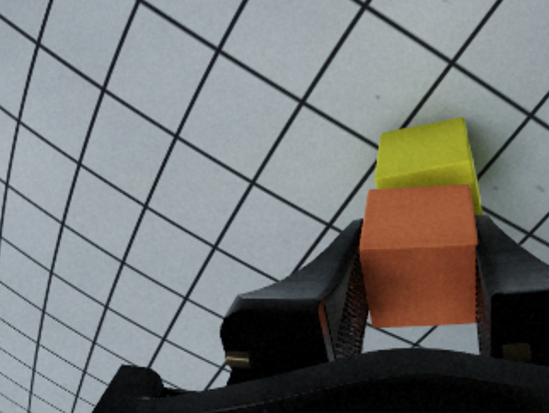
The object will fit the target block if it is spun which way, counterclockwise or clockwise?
counterclockwise
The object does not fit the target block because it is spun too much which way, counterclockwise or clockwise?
clockwise
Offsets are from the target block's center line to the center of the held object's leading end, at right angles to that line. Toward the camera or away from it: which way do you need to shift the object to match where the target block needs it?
Toward
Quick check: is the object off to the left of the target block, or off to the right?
It's off to the left.
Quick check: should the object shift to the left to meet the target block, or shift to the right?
It should shift to the right.
